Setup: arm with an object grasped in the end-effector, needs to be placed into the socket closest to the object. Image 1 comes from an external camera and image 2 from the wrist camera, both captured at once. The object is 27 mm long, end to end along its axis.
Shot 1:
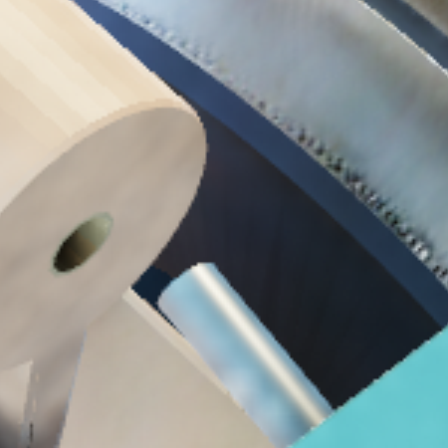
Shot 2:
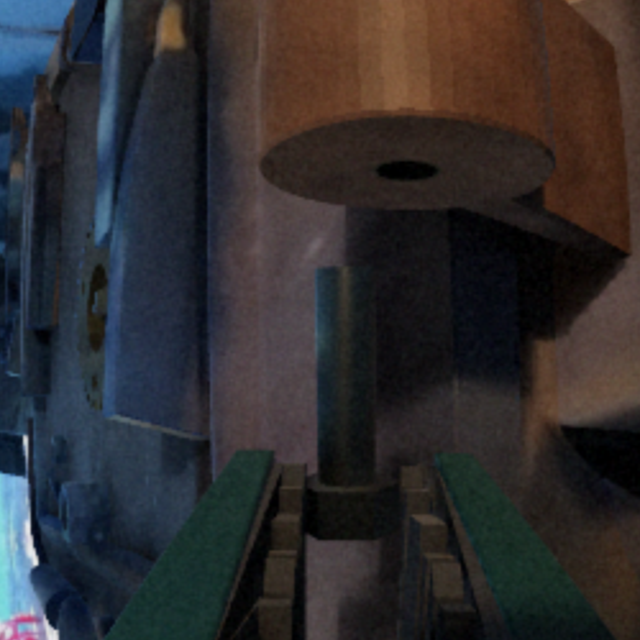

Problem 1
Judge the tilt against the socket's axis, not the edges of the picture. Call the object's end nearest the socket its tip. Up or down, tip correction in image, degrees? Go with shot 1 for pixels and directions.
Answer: Down 8.3°
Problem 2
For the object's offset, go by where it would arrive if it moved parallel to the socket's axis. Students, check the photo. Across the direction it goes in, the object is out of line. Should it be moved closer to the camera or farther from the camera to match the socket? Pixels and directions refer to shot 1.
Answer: Farther
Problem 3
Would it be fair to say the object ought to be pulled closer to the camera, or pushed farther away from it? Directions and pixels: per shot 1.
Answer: pushed
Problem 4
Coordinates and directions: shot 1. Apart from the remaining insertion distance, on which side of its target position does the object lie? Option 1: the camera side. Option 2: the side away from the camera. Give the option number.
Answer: 1
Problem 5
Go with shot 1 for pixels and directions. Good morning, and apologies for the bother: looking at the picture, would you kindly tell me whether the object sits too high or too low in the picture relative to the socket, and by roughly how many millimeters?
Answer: Too high, by 3.4 mm
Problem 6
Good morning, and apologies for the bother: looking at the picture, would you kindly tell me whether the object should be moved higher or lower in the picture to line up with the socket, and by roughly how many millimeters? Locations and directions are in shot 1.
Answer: Lower, by 3.4 mm
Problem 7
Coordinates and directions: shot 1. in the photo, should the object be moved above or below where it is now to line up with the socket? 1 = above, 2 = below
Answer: 2
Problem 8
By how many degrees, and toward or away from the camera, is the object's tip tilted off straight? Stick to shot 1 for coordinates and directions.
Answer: 2.0 degrees, toward the camera.
